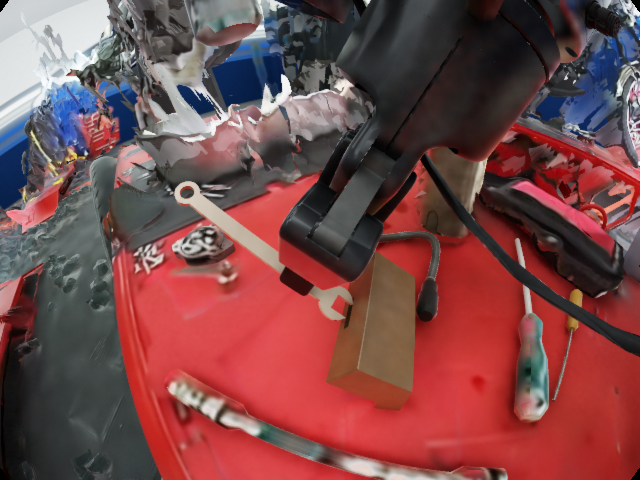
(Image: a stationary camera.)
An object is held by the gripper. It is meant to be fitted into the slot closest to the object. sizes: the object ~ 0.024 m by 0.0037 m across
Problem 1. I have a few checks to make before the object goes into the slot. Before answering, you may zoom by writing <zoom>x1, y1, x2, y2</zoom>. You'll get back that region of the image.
<zoom>220, 200, 370, 350</zoom>
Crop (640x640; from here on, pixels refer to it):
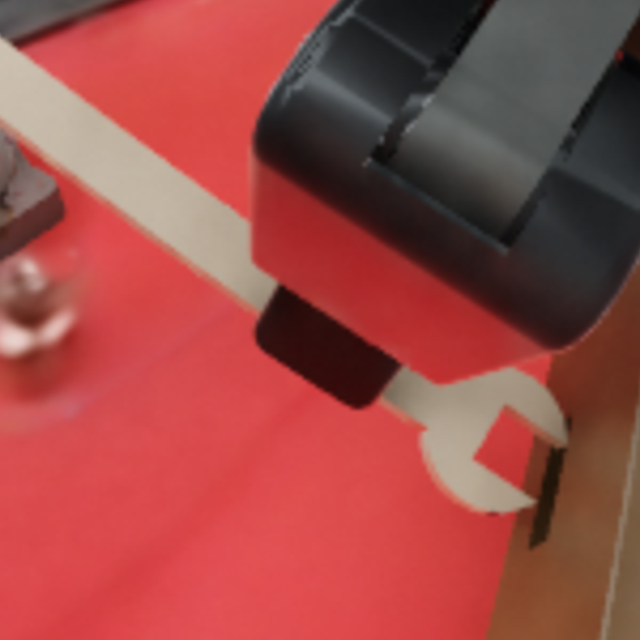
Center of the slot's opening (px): (550, 481)
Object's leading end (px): (547, 475)
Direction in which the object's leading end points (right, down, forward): [0.81, 0.58, 0.03]
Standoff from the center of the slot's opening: 1 mm
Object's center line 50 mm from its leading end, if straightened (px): (282, 322)

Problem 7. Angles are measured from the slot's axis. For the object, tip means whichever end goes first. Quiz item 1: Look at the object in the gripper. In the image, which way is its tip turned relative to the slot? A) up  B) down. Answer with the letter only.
B

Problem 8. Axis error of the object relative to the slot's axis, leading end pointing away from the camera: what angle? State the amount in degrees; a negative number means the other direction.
-7

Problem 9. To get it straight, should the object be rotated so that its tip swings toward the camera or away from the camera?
Away from the camera

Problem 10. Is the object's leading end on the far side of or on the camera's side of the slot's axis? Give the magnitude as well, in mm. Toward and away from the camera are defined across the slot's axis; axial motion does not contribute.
0 mm

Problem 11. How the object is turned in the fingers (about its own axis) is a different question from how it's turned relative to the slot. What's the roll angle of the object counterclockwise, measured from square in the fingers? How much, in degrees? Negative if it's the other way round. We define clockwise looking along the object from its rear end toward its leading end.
-22

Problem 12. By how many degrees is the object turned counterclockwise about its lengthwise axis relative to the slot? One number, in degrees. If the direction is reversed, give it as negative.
-21
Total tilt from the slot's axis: 8°
